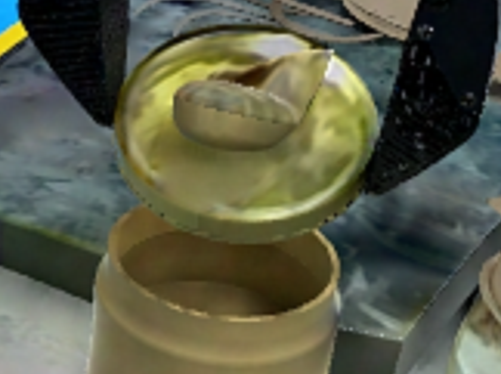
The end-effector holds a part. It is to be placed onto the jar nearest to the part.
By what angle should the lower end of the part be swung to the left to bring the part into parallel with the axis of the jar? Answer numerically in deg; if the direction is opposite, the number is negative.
3
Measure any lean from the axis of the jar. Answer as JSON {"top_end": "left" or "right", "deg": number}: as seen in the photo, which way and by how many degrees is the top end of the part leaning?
{"top_end": "left", "deg": 3}
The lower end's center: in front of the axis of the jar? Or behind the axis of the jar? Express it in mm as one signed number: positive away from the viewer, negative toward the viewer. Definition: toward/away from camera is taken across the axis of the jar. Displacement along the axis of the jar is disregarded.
-0.2
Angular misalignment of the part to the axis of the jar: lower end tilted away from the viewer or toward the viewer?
away
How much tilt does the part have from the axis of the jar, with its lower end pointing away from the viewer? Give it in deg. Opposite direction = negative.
20
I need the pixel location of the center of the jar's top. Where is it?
(224, 252)
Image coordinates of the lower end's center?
(245, 138)
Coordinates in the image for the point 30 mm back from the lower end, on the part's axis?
(250, 73)
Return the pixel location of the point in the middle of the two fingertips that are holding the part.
(236, 185)
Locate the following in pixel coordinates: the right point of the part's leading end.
(376, 154)
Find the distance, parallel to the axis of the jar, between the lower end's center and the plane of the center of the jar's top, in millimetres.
44.0 mm
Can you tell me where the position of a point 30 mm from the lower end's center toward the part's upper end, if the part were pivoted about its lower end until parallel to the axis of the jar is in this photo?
(258, 53)
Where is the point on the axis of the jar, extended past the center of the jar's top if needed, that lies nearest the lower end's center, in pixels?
(242, 138)
